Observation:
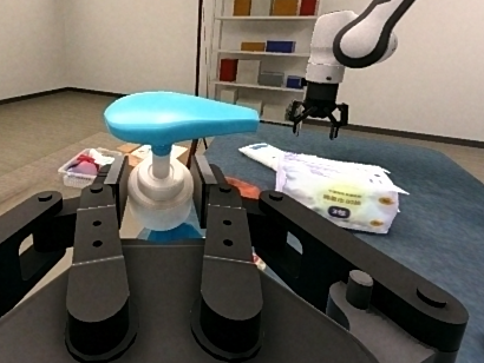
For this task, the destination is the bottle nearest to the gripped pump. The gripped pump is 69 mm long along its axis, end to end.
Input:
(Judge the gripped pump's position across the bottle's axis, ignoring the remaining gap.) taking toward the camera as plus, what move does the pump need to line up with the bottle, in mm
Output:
+13.3 mm
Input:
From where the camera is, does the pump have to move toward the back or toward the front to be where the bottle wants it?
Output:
front
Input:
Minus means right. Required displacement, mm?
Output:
-9.1 mm
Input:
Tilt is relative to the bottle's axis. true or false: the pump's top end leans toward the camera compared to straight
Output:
true
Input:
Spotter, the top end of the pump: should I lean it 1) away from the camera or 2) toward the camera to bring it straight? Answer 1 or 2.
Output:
1
